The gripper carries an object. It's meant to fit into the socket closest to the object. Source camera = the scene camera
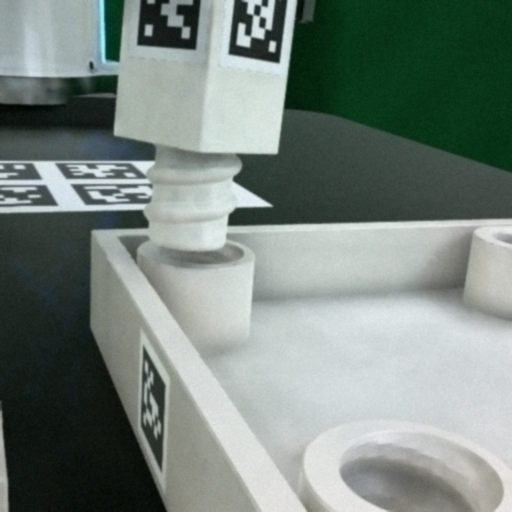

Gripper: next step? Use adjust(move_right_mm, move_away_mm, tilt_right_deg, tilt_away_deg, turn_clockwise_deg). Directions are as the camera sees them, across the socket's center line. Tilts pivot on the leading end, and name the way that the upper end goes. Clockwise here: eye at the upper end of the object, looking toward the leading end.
adjust(4.0, 10.7, -3, -5, 0)
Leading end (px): [186, 243]
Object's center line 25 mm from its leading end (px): [196, 147]
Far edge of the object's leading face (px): [186, 236]
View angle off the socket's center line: 73.1 deg
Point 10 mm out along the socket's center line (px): [202, 216]
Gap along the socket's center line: 5.1 mm
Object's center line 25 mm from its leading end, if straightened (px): [190, 148]
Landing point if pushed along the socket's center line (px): [185, 262]
